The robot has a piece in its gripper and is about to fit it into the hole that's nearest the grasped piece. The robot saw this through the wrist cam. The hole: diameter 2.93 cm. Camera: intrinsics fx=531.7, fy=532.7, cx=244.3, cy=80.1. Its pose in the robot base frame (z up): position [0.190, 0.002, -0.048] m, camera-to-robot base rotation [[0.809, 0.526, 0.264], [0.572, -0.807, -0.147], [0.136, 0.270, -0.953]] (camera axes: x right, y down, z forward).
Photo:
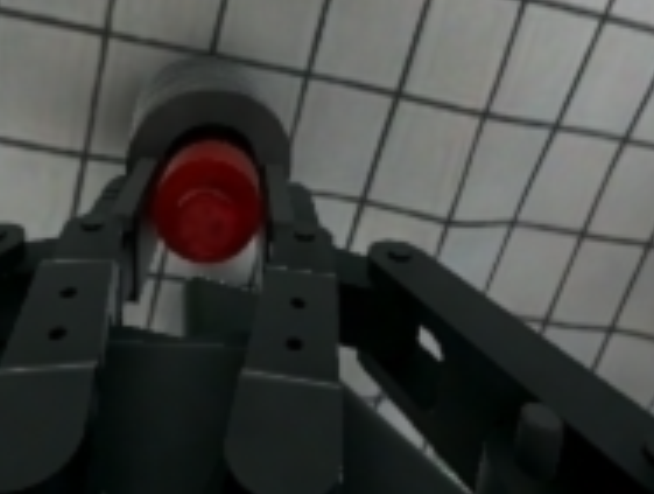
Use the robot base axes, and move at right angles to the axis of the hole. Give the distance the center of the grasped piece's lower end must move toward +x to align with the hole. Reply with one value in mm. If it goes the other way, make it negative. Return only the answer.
-1.2

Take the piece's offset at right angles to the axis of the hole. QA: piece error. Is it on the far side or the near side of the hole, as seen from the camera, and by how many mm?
Far side, 2.6 mm

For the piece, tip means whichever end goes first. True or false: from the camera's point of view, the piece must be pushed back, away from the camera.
False

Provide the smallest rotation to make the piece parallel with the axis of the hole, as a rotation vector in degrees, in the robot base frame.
[4, 12, 0]

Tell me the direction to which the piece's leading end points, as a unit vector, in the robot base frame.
[0.21, -0.07, -0.97]

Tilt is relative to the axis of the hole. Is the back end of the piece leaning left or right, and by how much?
Left, 6°

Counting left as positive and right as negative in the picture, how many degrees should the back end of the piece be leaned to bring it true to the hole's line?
-6°

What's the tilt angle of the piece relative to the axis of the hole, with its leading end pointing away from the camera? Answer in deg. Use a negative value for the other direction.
11

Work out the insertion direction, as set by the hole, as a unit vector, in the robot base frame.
[0.00, 0.00, -1.00]
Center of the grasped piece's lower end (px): x=211, y=187
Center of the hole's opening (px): x=210, y=168
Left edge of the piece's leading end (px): x=163, y=195
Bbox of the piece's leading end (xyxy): [163, 140, 259, 234]
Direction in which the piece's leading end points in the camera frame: [0.00, -0.09, 1.00]
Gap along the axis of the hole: 7.6 mm
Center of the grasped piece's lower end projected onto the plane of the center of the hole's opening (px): x=209, y=176
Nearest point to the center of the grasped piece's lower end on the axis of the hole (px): x=212, y=179
